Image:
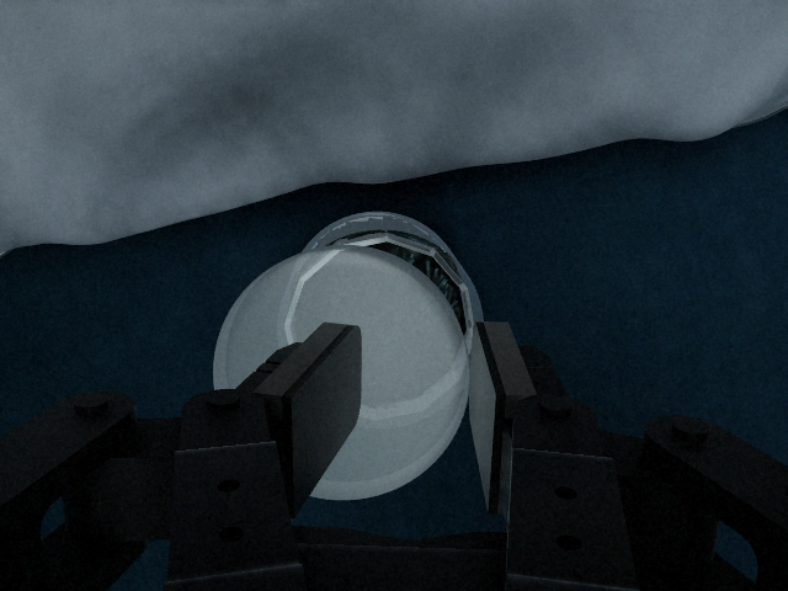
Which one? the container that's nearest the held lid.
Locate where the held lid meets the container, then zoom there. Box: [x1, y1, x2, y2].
[110, 150, 550, 590]
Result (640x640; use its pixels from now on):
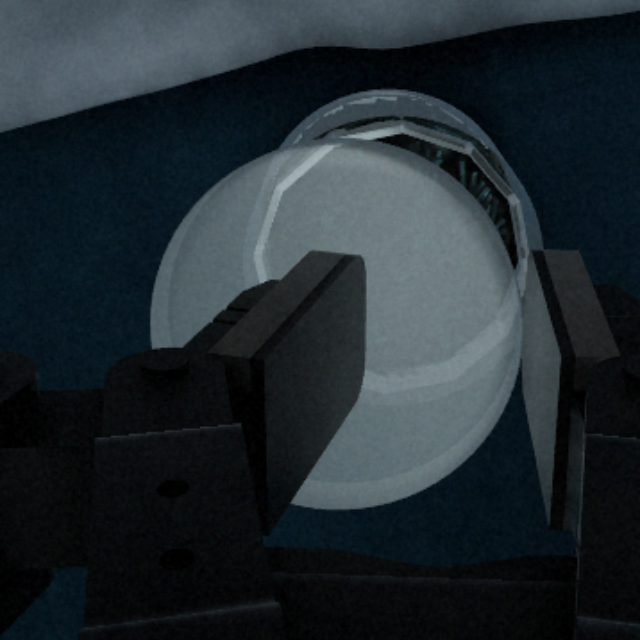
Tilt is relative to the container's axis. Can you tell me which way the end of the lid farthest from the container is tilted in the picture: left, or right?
Left
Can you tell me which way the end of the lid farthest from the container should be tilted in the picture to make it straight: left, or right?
Right
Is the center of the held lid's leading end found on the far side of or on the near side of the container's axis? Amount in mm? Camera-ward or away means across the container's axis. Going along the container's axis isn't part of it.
Far side, 1.6 mm
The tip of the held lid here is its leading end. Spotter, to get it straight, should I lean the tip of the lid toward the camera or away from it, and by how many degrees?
Toward the camera, 7°
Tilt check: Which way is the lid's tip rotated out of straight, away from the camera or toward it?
The tip is rotated 7° away from the camera.
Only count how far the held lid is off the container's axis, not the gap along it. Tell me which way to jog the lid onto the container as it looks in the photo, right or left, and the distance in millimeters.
Right, 8.7 millimeters
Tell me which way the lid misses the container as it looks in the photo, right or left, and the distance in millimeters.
Left, 8.7 millimeters
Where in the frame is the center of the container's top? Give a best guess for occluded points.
x=394, y=263
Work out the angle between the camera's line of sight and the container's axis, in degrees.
16°
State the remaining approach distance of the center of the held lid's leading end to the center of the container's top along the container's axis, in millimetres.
20.5 mm
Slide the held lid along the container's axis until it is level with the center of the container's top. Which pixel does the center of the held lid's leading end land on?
x=343, y=275
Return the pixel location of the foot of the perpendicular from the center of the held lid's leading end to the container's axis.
x=399, y=300
